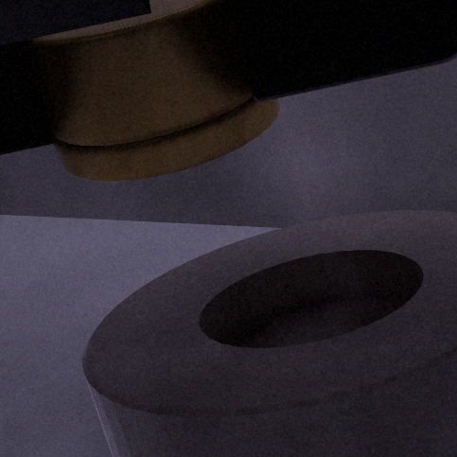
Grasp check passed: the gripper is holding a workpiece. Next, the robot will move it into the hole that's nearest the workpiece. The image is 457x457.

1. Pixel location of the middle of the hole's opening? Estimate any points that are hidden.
(311, 295)

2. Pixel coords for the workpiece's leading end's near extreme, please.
(180, 173)

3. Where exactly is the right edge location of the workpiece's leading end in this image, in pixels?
(281, 104)

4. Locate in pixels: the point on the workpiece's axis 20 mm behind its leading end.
(135, 22)

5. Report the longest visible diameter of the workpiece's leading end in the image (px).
227 px

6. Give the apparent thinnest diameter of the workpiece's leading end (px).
72 px

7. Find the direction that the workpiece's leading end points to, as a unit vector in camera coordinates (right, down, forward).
[0.19, 0.85, 0.49]

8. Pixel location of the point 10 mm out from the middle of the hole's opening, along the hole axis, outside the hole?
(298, 242)

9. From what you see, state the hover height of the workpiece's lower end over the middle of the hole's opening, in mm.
30.4 mm

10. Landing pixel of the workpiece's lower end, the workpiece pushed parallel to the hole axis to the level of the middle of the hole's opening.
(219, 295)

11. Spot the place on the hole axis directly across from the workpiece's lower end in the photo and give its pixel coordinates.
(270, 128)

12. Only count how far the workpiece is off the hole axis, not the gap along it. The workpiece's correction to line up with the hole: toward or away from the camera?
Toward

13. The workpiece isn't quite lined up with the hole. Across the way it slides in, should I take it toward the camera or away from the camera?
toward

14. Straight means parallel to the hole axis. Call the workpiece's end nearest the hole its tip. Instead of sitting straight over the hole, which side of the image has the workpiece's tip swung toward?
Right

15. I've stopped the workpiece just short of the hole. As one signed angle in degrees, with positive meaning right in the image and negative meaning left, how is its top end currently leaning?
-2.6°

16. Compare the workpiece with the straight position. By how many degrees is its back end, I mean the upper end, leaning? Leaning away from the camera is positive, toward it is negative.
-5.5°
